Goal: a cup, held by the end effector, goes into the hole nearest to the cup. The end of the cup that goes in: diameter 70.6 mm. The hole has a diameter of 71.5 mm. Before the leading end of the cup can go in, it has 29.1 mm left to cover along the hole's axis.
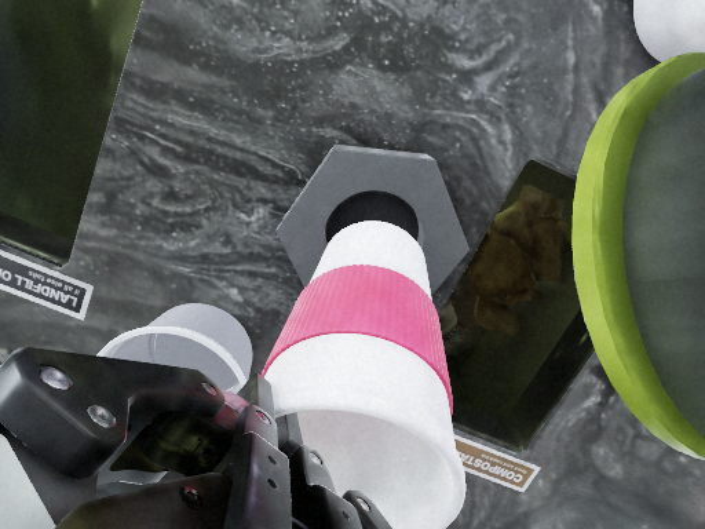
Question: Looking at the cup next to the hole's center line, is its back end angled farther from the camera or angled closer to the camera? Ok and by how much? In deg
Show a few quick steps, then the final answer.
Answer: If it were straight, the cup would be seen about 19° from end-on
It's seen about 32° from end-on
Its back end leans 32 - 19 = 13° farther from the camera, so its leading end points closer to the camera
Answer: farther, 13 degrees
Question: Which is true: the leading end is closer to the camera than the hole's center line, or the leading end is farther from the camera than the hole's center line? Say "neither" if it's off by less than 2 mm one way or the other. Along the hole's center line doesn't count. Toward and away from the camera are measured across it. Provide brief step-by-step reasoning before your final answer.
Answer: Leading end at (374, 265), hole at (373, 240)
Gap along the axis ≈ 29.1 mm
Pushed straight in, it lands at (372, 253)
Its miss has a component of 12.2 px farther from the camera
Scale that way ≈ 1.34 px/mm
Offset = 12.2 / 1.34 = 9.1 mm
Answer: farther
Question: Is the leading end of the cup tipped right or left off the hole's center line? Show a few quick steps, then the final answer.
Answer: Leading end at (374, 265)
50 mm back along its center line: (367, 311)
If it were straight, that would be at (378, 293)
The difference has a component of 13.0 px left
At about 1.77 px/mm, that's 13.0 / 1.77 = 7.3 mm
Its back end leans asin(7.3 / 50) = 8° that way, so its leading end points right
Answer: right
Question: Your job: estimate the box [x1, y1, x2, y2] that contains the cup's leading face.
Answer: [324, 219, 425, 306]
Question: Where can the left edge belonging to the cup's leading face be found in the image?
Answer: (325, 269)
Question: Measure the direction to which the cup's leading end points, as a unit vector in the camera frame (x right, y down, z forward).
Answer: [0.11, -0.52, 0.85]
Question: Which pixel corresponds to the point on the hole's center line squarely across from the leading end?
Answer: (375, 252)
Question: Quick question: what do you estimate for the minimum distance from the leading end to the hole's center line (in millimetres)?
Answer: 9.3 mm
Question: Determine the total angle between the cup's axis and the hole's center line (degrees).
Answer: 15 degrees
